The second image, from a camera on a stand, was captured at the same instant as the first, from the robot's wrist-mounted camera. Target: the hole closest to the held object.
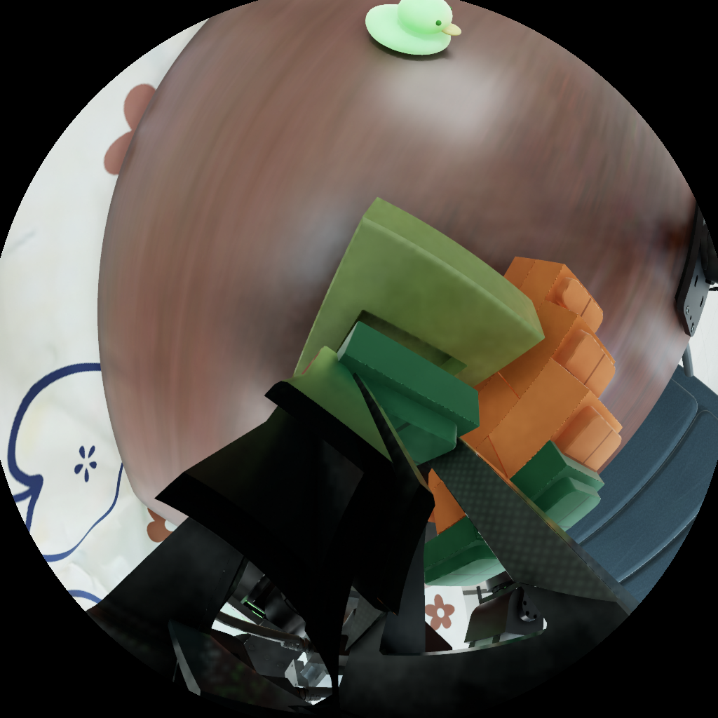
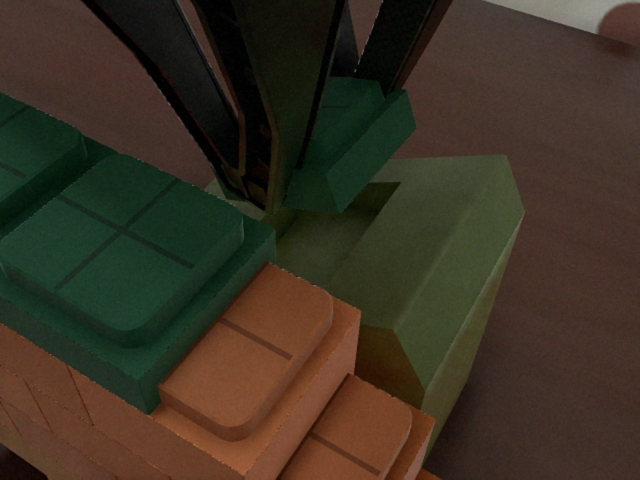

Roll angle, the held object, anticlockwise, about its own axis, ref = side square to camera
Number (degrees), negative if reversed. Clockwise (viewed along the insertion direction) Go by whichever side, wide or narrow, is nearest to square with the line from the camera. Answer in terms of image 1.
-23
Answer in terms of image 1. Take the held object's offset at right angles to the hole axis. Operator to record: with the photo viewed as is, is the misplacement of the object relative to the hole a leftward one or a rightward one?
Rightward
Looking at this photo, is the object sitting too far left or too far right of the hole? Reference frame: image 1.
It's sitting too far right.
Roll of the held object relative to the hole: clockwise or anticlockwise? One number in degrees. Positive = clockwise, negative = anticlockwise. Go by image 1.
+1
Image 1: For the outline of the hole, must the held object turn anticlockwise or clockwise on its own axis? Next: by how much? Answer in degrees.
1° anticlockwise
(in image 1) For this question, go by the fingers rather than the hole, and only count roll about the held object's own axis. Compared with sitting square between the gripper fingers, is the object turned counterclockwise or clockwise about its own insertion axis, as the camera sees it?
Counterclockwise
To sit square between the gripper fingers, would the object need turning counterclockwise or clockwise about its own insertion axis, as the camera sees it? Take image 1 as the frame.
Clockwise
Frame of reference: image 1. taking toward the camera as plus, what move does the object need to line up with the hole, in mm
-10.9 mm
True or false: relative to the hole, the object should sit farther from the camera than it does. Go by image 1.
True
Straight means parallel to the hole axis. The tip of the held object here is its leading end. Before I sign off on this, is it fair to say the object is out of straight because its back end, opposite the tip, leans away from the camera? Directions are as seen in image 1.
No
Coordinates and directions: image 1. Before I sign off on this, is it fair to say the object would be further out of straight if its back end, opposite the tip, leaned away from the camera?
No
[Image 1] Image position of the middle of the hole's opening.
(389, 369)
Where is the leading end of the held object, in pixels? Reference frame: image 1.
(386, 394)
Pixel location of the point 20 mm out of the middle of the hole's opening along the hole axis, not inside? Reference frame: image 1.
(376, 426)
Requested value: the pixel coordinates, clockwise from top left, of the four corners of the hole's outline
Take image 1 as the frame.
(362, 309), (468, 365), (406, 408), (323, 371)
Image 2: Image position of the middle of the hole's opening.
(307, 228)
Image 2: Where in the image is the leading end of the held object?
(321, 163)
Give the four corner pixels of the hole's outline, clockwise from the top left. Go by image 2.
(292, 183), (401, 181), (326, 285), (214, 273)
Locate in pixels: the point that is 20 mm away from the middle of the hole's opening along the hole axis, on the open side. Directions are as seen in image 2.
(269, 158)
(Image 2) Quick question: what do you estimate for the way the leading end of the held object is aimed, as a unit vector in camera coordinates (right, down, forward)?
[0.31, 0.78, 0.55]
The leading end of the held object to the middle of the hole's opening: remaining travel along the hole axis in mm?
15.7 mm
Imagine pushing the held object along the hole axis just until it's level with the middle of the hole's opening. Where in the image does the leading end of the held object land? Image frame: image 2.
(349, 219)
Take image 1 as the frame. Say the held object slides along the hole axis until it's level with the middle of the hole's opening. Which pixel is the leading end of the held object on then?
(396, 347)
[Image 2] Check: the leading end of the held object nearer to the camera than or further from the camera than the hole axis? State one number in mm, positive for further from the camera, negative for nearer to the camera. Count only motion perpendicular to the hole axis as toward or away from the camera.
-5.4
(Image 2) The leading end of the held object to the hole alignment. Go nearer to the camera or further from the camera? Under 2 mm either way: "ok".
further
